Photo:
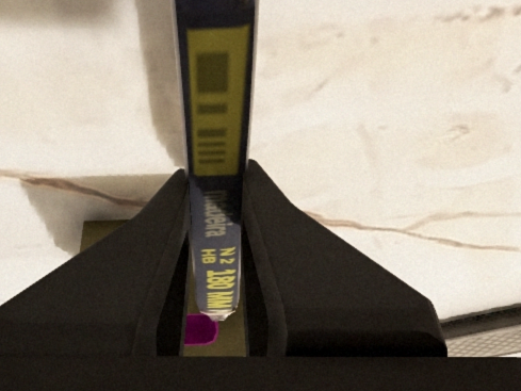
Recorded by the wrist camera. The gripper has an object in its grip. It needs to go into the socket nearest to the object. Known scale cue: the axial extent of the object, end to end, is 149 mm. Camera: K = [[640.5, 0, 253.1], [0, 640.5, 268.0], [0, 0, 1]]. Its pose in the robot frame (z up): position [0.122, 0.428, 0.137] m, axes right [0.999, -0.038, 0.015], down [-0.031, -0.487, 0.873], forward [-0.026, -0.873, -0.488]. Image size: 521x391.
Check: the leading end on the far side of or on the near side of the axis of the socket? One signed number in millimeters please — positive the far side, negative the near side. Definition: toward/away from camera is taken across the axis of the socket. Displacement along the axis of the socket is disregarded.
-2.5

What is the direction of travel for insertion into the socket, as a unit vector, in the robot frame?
[0.00, -1.00, 0.00]

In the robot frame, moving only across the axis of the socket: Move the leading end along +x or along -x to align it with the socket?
-x

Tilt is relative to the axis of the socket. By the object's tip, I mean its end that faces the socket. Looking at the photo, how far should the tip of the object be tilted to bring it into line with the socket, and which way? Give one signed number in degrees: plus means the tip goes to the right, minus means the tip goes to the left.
4°

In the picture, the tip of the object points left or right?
left

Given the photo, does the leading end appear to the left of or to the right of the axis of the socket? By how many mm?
9.2 mm right

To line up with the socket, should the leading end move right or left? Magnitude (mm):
9.2 mm left

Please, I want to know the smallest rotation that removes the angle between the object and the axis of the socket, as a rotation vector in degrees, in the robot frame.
[-3, 0, 5]

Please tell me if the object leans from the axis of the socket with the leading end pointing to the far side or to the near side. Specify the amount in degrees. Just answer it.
4° to the far side

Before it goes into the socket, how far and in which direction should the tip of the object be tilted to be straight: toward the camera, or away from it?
4° toward the camera
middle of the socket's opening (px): [192, 329]
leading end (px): [218, 319]
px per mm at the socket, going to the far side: 2.6
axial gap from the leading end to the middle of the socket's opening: 8.2 mm
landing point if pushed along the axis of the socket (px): [220, 329]
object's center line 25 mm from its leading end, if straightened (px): [210, 284]
